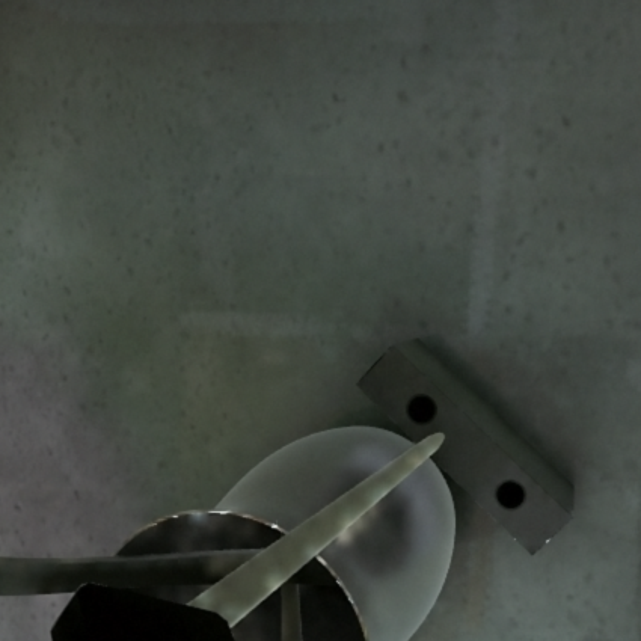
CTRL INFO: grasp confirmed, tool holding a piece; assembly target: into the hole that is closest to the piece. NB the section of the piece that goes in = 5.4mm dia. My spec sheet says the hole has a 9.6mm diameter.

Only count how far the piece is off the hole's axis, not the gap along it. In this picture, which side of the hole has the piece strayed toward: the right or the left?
It has strayed toward the right.
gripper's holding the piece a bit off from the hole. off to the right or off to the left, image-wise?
to the right
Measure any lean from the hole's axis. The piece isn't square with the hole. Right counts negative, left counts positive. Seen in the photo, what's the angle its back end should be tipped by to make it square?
-2°
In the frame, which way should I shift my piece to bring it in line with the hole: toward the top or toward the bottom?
top
